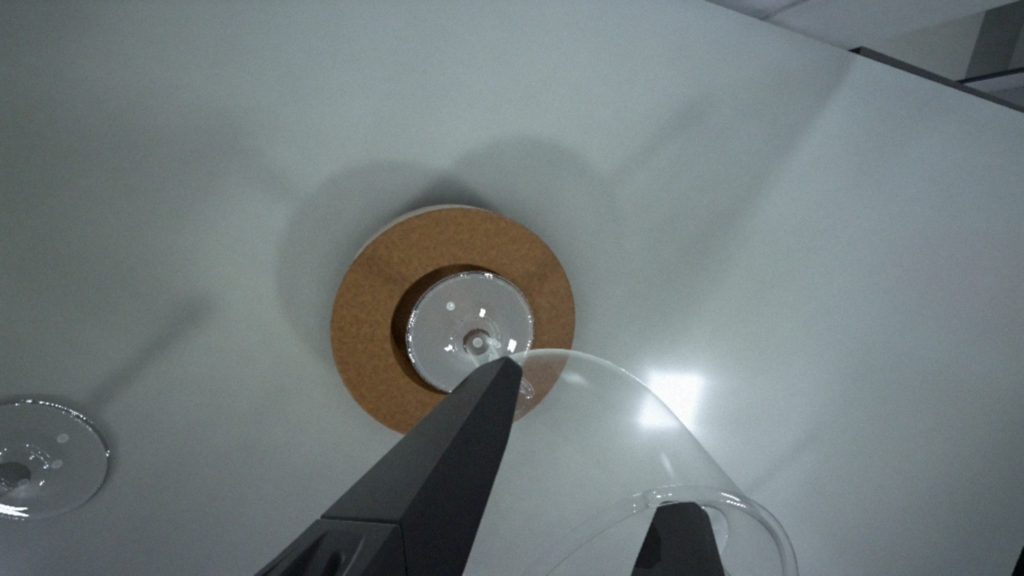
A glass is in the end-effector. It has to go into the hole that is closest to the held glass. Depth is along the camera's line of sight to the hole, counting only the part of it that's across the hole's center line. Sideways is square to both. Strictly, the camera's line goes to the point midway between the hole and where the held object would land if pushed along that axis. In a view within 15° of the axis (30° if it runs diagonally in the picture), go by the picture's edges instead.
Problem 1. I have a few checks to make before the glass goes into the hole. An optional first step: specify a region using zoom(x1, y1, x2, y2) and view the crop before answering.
zoom(110, 56, 630, 576)
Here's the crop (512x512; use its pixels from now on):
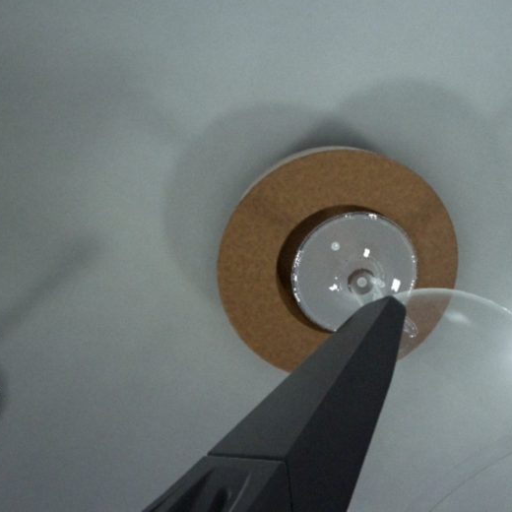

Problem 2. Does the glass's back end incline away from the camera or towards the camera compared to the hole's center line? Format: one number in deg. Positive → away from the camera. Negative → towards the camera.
0

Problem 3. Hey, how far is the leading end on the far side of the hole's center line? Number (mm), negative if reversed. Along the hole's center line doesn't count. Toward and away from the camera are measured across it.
2.8

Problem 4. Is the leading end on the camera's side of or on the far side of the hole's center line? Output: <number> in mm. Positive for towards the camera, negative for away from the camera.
-2.8

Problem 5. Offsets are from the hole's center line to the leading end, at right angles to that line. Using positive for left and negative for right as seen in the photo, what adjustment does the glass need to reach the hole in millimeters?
+3.7 mm

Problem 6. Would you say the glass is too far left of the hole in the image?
No

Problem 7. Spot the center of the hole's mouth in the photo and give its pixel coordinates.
x=346, y=271

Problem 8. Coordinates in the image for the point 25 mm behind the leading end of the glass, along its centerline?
x=367, y=294

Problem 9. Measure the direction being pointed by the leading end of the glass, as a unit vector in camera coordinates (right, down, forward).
[-0.26, -0.22, 0.94]

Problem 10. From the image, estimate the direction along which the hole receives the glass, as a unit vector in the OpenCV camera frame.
[-0.25, -0.22, 0.94]

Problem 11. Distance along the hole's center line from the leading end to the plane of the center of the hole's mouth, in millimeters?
0.7 mm

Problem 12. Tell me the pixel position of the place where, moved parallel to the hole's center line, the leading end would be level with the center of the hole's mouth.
x=356, y=273
